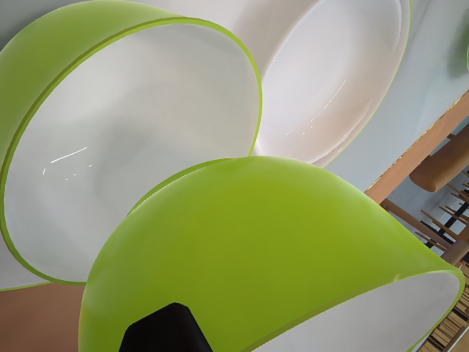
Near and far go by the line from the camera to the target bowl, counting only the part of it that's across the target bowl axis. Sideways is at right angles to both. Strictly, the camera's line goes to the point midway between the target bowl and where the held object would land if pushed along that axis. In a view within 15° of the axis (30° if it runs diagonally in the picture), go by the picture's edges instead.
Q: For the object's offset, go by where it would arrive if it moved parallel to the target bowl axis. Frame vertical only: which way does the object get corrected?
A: Toward the top

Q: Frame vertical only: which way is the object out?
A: Toward the bottom

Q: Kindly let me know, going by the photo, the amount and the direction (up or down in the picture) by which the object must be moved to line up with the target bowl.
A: Up, 3.2 mm

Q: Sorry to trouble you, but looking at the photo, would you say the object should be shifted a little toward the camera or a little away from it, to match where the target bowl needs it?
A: toward

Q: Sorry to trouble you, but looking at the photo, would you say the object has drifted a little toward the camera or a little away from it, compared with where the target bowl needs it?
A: away

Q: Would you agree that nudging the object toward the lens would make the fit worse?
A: No

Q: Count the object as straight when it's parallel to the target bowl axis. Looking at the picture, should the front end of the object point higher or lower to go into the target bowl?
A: lower

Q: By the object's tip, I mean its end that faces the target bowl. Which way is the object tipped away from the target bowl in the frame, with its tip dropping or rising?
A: rising

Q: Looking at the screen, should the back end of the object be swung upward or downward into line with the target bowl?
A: upward

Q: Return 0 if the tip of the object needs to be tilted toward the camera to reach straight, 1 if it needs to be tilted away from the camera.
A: 0
